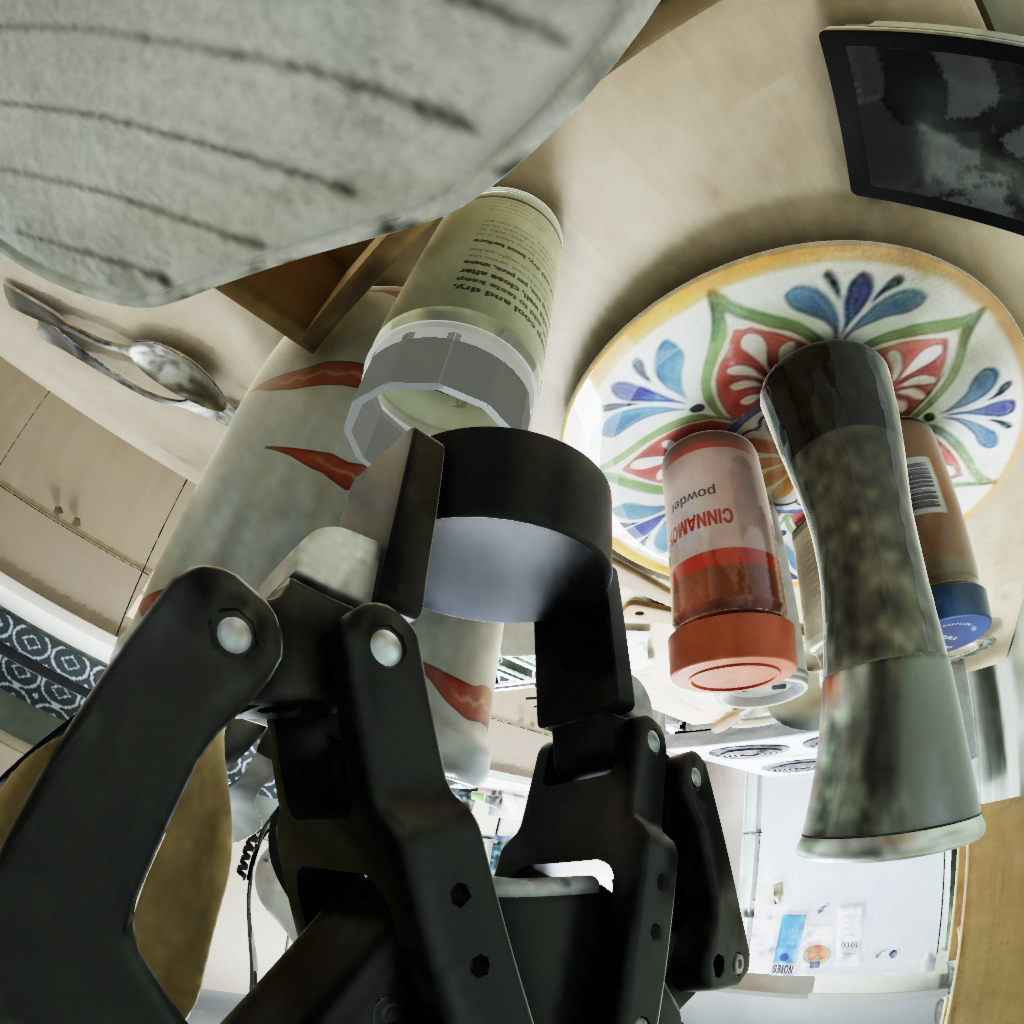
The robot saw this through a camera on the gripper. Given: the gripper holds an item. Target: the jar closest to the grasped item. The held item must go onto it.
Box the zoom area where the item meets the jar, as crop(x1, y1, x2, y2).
crop(120, 140, 740, 760)
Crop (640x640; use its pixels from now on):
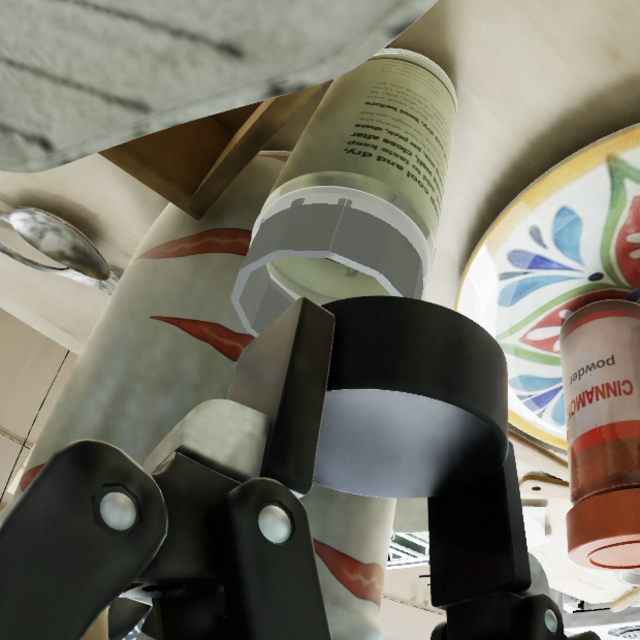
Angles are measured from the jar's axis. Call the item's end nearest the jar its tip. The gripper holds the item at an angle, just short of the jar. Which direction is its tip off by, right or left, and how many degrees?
Left, 4 degrees
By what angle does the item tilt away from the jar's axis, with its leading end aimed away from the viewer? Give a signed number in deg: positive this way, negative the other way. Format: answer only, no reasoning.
1
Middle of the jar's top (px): (321, 319)
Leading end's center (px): (390, 372)
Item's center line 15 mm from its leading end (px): (384, 433)
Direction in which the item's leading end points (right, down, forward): [0.07, -0.83, 0.56]
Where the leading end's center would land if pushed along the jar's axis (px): (397, 331)
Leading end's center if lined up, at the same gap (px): (309, 359)
